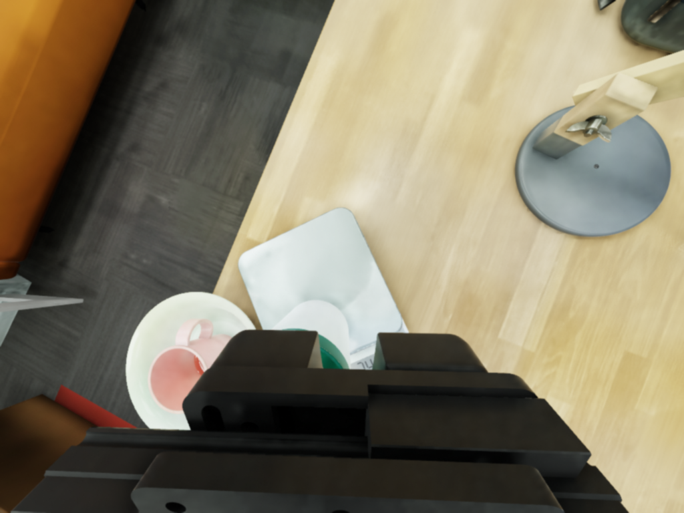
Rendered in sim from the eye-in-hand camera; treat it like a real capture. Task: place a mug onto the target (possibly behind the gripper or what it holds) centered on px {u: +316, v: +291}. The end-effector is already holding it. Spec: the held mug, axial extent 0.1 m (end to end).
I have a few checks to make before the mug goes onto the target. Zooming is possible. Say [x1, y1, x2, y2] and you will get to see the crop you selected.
[100, 100, 500, 500]
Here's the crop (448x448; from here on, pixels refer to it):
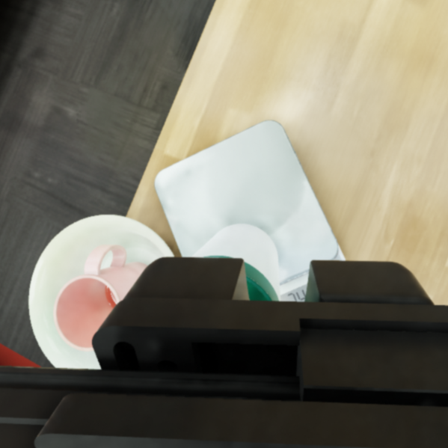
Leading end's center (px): [242, 258]
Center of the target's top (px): [241, 214]
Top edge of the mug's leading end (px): [241, 223]
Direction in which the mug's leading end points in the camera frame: [0.05, -0.06, 1.00]
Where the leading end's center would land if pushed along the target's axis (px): [245, 253]
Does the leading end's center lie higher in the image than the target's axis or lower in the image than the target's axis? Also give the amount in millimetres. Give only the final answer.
38.4 mm lower
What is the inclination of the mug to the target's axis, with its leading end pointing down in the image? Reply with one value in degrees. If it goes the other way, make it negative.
-7
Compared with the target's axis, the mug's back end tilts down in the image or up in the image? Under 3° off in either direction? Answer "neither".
Down
